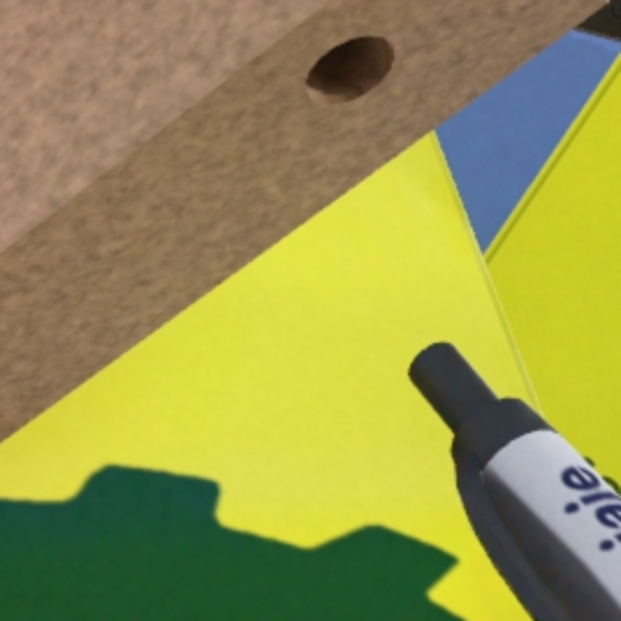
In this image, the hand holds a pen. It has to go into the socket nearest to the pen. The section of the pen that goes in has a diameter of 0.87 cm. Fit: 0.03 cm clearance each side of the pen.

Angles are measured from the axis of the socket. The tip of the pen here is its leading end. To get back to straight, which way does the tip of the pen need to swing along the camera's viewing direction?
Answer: Toward the camera
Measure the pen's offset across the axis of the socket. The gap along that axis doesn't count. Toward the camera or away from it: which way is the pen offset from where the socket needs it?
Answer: Away
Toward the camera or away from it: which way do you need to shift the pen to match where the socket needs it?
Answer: Toward
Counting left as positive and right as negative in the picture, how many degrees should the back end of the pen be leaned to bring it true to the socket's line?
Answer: 10°
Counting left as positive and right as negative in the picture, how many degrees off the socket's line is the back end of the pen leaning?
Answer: -10°
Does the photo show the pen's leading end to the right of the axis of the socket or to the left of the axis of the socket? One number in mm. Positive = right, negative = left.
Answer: -6.2
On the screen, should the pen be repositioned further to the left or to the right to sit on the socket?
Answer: It should be repositioned further to the right.
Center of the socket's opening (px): [350, 70]
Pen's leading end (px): [431, 363]
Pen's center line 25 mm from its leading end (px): [585, 547]
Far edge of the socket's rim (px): [362, 95]
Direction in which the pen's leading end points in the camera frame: [-0.46, -0.63, 0.63]
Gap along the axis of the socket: 28.8 mm
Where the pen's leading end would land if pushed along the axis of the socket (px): [311, 133]
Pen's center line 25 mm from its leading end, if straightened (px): [552, 592]
